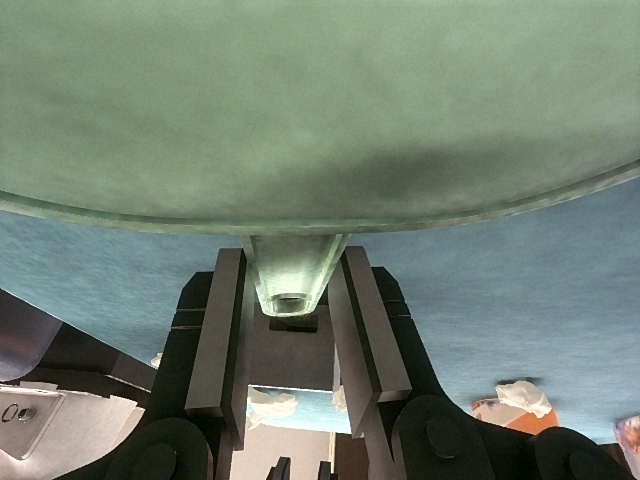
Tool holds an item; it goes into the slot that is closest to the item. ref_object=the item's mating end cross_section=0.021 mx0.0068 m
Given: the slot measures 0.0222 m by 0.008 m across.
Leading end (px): (288, 308)
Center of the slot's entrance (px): (293, 322)
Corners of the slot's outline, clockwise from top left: (270, 312), (318, 314), (317, 333), (268, 330)
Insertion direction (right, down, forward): [0.10, 0.42, 0.90]
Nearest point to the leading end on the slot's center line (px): (288, 317)
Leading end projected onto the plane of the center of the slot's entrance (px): (293, 314)
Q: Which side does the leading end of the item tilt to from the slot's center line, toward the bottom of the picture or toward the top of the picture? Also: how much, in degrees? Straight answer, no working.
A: Down, 0.5°
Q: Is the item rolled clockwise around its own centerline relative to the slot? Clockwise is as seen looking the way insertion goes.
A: No
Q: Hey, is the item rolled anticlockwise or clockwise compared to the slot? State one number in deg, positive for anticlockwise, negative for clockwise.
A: 8.0
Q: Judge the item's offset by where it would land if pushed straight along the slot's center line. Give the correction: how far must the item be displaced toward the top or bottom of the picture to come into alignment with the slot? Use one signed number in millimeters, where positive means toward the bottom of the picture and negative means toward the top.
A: +4 mm
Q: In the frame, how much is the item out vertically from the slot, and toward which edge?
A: 4 mm, toward the top edge
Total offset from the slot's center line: 4 mm
